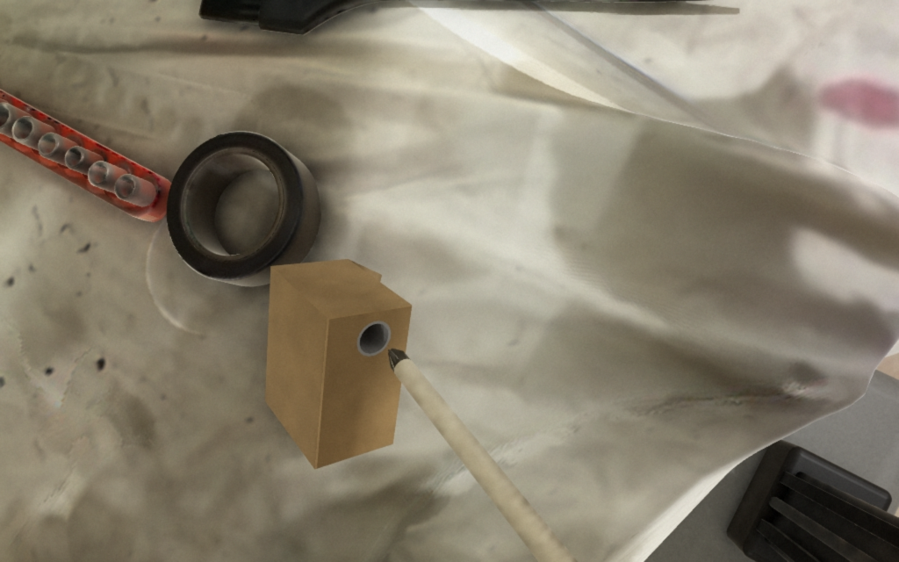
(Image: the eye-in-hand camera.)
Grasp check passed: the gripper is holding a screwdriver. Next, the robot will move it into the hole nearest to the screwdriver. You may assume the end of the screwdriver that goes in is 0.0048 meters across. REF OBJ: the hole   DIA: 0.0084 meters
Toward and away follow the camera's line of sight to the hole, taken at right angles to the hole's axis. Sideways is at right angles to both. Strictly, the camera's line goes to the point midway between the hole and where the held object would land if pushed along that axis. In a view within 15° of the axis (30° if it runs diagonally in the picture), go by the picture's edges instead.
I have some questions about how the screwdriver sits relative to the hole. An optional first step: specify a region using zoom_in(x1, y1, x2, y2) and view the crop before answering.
zoom_in(230, 250, 460, 480)
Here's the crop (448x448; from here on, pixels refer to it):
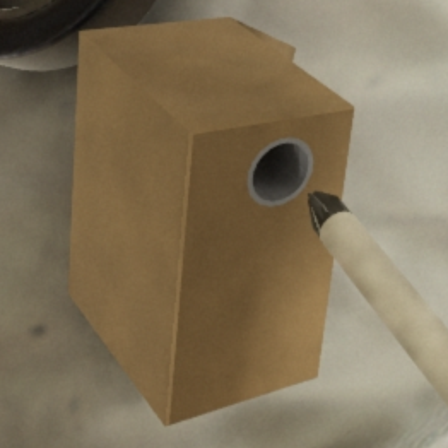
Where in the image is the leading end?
(312, 195)
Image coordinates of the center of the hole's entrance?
(281, 172)
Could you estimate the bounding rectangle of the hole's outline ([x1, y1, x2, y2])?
[252, 142, 308, 201]
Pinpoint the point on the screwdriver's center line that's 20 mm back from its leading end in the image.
(393, 298)
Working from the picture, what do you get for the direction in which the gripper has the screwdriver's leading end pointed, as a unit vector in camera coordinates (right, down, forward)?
[-0.51, -0.46, 0.73]
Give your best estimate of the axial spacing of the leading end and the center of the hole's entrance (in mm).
13.2
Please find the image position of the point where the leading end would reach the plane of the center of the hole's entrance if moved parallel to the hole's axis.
(257, 149)
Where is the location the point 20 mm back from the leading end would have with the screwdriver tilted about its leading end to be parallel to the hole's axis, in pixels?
(410, 280)
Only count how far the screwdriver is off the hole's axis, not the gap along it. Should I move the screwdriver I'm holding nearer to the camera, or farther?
I should move it farther.
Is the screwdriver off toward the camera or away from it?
toward
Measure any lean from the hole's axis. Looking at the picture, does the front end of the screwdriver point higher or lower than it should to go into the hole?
higher
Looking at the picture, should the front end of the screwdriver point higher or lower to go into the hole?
lower
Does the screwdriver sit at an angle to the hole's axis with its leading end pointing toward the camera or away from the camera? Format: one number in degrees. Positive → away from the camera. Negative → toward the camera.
0.4
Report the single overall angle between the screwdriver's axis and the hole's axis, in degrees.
7.5
